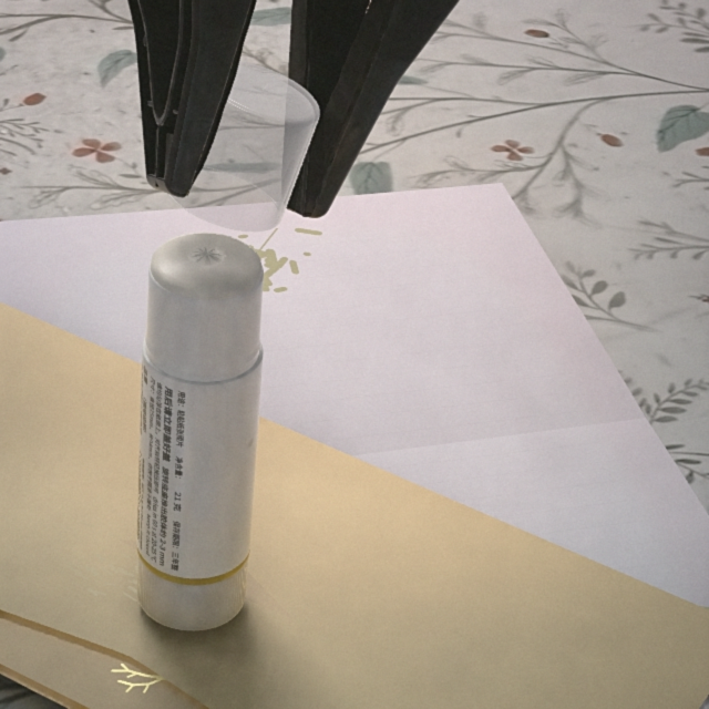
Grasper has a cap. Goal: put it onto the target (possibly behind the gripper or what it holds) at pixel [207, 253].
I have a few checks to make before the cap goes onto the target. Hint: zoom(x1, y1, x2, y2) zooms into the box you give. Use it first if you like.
zoom(50, 60, 350, 360)
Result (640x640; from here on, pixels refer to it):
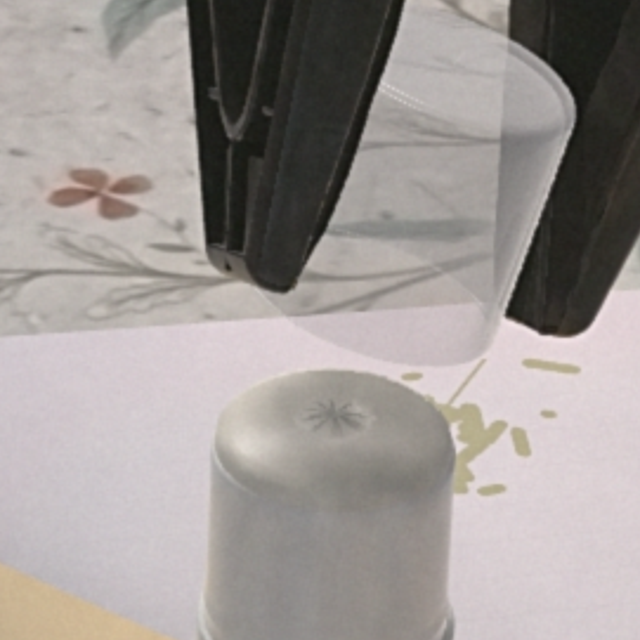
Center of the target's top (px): [335, 413]
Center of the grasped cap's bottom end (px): [366, 294]
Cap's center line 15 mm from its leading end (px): [416, 159]
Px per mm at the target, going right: 10.5
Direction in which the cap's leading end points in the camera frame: [-0.35, 0.82, 0.46]
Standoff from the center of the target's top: 7.9 mm
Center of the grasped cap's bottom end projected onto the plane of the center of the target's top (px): [362, 363]
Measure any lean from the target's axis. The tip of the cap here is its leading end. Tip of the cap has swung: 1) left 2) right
1
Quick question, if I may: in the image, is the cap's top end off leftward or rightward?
It is off 16° rightward.
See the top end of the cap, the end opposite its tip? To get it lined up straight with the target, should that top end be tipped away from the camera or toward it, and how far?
Toward the camera, 6 degrees.
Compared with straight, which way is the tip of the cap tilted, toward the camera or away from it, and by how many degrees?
Toward the camera, 6°
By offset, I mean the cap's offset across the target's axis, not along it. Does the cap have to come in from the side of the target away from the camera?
Yes
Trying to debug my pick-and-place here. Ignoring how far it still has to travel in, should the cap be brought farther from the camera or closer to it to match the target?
Closer
